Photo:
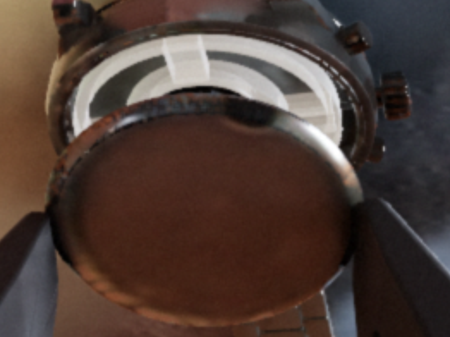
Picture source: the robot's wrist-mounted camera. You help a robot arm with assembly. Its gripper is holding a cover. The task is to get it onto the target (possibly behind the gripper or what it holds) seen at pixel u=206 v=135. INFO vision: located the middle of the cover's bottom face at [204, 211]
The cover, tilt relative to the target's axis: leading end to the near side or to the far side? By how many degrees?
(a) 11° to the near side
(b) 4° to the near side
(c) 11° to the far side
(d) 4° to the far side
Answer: c

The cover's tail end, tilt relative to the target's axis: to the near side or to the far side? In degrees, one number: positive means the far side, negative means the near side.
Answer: -11

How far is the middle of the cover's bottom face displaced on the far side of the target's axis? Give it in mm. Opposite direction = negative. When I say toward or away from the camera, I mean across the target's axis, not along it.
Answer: 1.0

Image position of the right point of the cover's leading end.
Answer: [361, 217]

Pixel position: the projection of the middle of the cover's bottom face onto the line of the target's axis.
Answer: [204, 207]

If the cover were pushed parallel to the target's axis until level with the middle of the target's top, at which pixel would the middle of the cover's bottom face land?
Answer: [207, 139]
